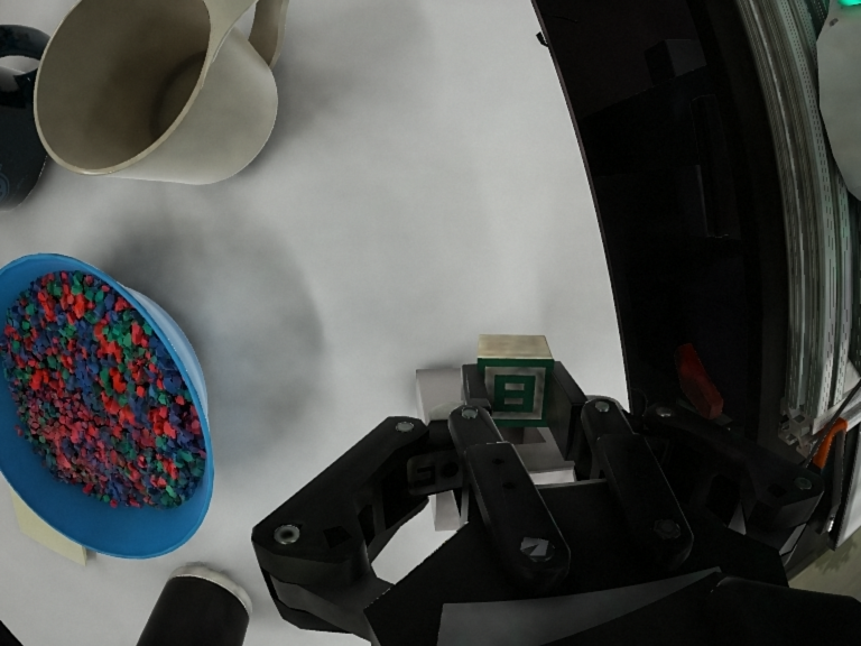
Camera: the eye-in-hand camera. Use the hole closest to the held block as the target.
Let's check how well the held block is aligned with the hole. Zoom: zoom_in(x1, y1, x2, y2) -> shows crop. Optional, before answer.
zoom_in(440, 290, 640, 490)
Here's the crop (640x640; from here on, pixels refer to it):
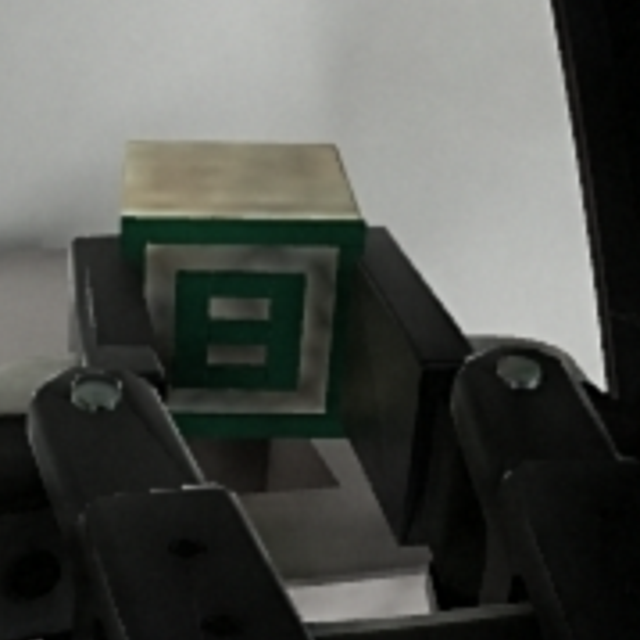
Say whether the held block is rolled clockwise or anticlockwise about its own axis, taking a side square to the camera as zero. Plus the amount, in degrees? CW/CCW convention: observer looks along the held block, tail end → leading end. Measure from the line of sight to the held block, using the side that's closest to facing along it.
4 degrees anticlockwise
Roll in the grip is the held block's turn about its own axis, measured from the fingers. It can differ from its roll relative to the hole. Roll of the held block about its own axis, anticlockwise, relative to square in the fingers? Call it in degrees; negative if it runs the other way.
-7
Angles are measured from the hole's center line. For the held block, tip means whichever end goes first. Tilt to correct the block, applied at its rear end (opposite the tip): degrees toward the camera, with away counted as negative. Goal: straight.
-4°
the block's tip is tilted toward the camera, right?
no
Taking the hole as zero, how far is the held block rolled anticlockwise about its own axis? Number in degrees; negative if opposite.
-12
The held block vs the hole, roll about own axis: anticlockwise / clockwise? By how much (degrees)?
12 degrees clockwise
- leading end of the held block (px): [227, 382]
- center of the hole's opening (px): [199, 441]
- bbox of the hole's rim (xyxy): [71, 387, 342, 503]
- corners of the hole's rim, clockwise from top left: [71, 398], [275, 387], [342, 486], [109, 503]
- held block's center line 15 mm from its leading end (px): [232, 276]
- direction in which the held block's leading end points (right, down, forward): [0.02, 0.95, 0.30]
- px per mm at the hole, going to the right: 7.6
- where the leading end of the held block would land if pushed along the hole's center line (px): [222, 441]
